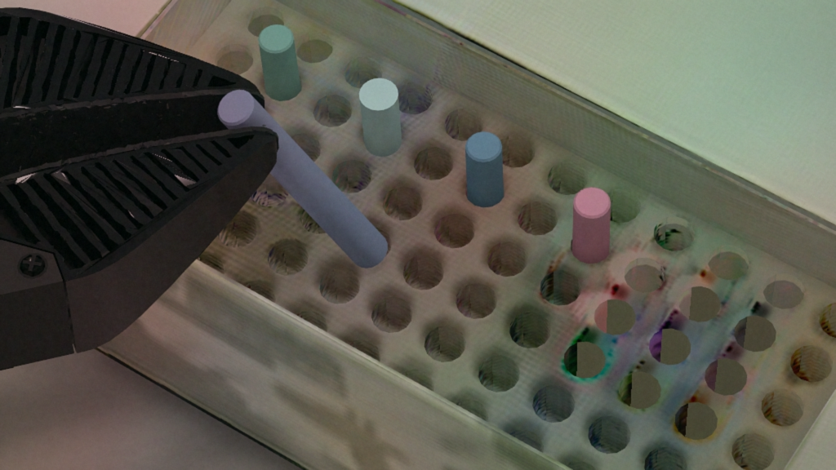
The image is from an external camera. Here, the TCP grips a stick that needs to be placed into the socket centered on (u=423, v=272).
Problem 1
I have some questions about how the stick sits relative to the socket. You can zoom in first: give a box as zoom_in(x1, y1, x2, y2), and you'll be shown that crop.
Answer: zoom_in(270, 130, 490, 350)
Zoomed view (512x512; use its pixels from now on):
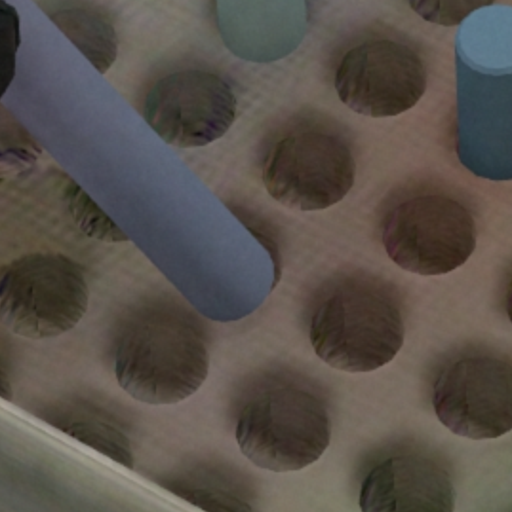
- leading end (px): (231, 279)
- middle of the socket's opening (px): (357, 331)
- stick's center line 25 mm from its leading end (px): (127, 169)
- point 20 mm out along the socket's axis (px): (348, 218)
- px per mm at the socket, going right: 10.7
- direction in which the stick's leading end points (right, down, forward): [0.36, 0.40, 0.84]
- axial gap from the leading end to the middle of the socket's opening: 3 mm
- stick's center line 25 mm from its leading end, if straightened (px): (215, 135)
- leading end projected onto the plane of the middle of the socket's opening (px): (232, 294)
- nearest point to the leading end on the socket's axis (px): (356, 317)
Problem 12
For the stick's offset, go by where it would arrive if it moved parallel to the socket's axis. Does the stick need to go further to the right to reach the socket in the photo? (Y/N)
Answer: Y
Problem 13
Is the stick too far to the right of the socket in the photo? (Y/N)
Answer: N
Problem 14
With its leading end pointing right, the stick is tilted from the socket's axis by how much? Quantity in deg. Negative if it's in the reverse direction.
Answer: 19
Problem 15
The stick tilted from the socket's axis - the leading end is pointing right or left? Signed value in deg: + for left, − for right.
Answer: -19
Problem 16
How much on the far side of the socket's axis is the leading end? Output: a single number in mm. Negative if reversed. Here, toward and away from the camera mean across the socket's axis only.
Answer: 5
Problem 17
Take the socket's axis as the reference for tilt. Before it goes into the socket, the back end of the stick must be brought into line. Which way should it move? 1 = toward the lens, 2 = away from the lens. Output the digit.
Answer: 2
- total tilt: 20 degrees
